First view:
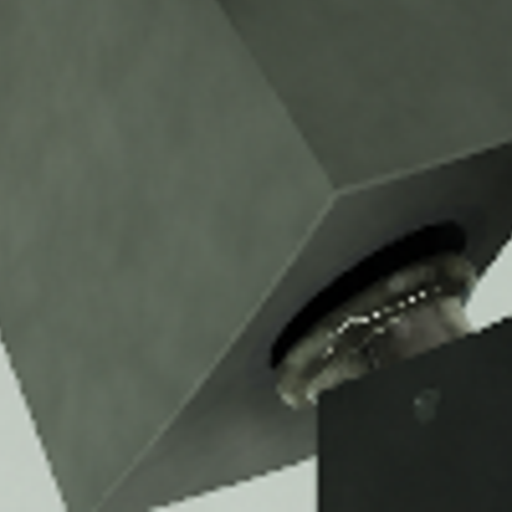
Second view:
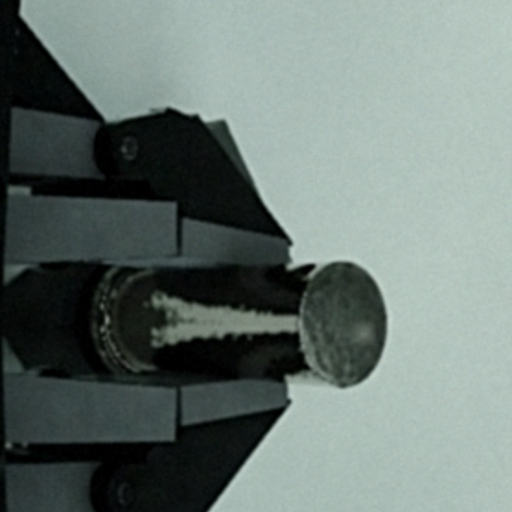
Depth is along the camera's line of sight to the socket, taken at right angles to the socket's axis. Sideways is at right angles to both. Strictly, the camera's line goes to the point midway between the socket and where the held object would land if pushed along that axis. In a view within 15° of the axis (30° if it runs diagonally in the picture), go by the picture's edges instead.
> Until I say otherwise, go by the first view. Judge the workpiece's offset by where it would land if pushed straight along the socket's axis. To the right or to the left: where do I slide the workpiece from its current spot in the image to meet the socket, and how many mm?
To the right, 1 mm

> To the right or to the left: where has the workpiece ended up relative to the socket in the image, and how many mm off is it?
To the left, 1 mm

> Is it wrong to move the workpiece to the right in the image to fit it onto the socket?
No

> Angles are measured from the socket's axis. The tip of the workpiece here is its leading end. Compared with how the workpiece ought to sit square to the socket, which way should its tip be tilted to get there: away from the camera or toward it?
Away from the camera

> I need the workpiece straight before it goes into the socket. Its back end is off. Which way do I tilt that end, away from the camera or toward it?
Toward the camera.
